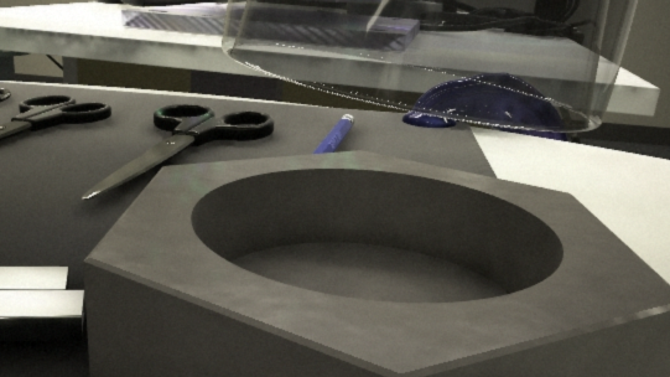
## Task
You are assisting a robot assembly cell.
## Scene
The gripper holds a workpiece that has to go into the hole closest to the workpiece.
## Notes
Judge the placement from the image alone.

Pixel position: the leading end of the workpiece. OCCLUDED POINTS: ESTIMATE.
(405, 82)

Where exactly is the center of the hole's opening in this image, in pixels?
(372, 219)

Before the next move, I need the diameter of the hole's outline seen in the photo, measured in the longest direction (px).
372 px

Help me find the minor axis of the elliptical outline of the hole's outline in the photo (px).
129 px

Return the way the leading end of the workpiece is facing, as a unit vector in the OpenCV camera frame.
[-0.17, 0.93, 0.34]

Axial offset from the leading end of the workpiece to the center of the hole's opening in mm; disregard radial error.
31.4 mm

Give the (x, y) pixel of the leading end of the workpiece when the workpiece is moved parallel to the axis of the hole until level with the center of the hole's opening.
(389, 223)

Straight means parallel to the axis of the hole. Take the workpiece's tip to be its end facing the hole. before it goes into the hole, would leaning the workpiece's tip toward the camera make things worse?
yes

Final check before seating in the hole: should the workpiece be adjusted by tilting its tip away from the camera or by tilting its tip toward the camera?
It should be adjusted by tilting its tip 2° away from the camera.

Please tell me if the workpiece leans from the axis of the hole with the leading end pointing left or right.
left

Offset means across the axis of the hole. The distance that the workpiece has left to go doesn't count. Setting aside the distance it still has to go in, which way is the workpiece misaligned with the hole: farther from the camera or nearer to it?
Nearer

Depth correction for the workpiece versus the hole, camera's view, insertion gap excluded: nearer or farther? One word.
farther

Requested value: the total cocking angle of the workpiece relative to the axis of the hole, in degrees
7°
